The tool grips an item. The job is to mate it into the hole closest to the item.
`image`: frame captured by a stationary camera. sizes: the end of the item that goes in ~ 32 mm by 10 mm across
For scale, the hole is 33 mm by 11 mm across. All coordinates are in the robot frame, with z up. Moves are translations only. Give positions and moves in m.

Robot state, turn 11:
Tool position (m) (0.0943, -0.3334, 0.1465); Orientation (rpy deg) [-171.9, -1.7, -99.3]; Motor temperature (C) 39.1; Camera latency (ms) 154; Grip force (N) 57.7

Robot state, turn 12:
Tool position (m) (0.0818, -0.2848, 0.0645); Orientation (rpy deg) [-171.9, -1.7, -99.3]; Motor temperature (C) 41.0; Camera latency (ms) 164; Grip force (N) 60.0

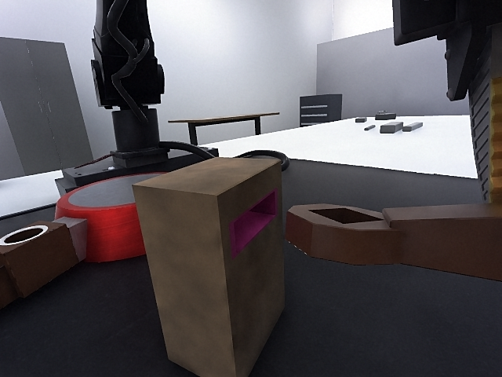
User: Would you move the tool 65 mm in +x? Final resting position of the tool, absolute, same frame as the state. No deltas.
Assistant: (0.1468, -0.2848, 0.0645)
